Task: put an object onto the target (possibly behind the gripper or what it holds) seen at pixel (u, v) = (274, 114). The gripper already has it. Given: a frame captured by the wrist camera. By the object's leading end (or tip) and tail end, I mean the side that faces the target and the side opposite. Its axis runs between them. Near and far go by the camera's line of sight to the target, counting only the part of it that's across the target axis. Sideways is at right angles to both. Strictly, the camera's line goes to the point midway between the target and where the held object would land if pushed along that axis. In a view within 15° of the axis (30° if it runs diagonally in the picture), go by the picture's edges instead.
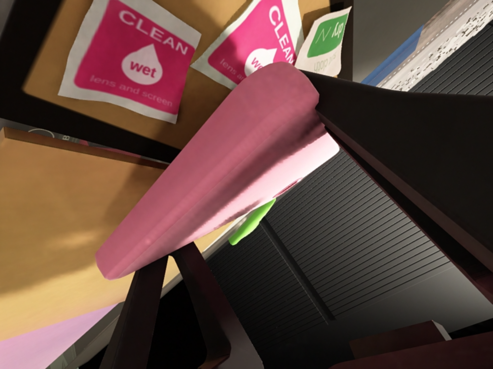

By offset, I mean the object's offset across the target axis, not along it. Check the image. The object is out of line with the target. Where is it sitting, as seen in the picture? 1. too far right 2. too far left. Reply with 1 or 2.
2

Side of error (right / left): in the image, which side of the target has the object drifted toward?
Left

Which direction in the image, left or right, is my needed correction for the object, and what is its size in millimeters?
Right, 26.1 mm

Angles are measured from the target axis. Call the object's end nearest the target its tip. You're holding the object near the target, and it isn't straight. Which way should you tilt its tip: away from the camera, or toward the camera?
away

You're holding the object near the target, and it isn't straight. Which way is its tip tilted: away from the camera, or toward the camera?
toward

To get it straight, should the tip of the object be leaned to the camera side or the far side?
Lean it 10° to the far side.

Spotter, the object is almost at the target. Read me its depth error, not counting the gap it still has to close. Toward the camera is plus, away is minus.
-9.7 mm

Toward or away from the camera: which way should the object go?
Toward the camera
